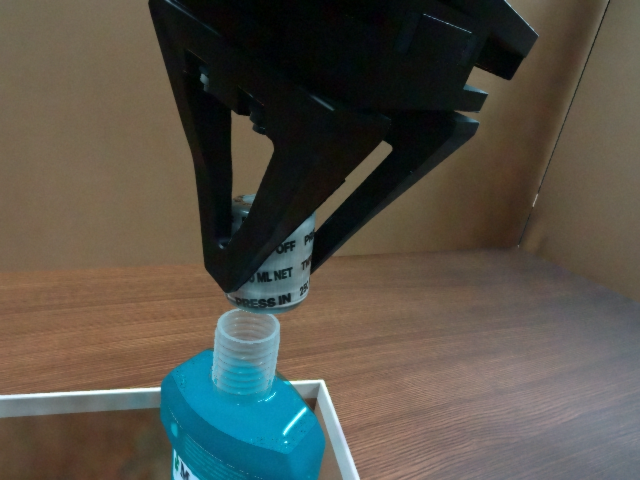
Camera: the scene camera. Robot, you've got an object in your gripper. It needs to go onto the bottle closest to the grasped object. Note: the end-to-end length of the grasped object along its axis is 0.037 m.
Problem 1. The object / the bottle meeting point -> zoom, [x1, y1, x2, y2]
[200, 220, 340, 360]
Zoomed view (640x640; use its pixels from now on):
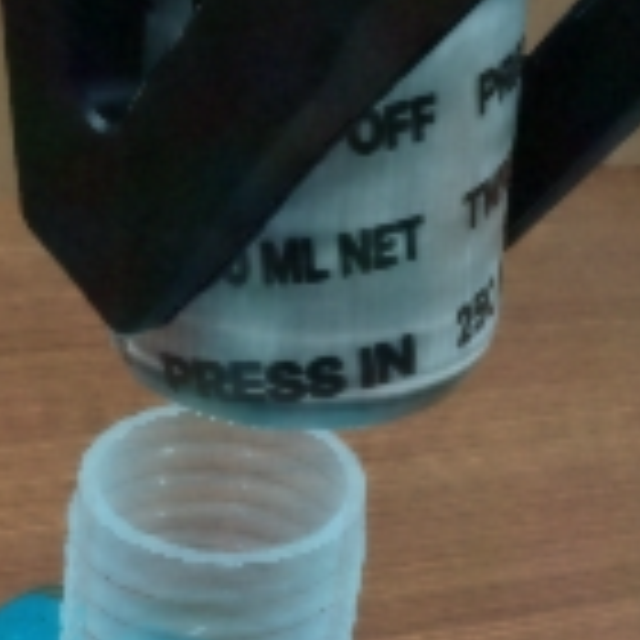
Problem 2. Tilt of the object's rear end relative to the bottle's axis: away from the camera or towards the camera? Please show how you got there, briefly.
Bottom at (297, 343)
10 mm back along its center line: (306, 234)
If it were straight, that would be at (310, 237)
The difference has a component of 2.7 px away from the camera
At about 5.43 px/mm, that's 2.7 / 5.43 = 0.5 mm
Its rear end leans asin(0.5 / 10) = 3° that way, so its bottom points towards the camera
So: away
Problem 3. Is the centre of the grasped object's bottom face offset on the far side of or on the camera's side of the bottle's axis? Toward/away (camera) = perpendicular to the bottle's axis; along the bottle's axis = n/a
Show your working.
Bottom at (297, 343), bottle at (225, 476)
Gap along the axis ≈ 10.5 mm
Pushed straight on, it lands at (284, 450)
Its miss has a component of 31.3 px away from the camera
Scale that way ≈ 6.74 px/mm
Offset = 31.3 / 6.74 = 4.6 mm
So: far side
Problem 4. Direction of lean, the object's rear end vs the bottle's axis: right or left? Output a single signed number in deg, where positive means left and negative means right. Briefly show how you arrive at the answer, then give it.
Bottom at (297, 343)
10 mm back along its center line: (306, 234)
If it were straight, that would be at (310, 237)
The difference has a component of 4.1 px left
At about 12.29 px/mm, that's 4.1 / 12.29 = 0.3 mm
Its rear end leans asin(0.3 / 10) = 2° that way, so its bottom points right
So: 2
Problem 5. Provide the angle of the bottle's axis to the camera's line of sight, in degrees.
56°
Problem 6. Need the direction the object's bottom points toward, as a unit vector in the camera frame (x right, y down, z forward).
[-0.12, 0.94, 0.31]
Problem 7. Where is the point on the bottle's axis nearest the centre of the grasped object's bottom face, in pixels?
(237, 367)
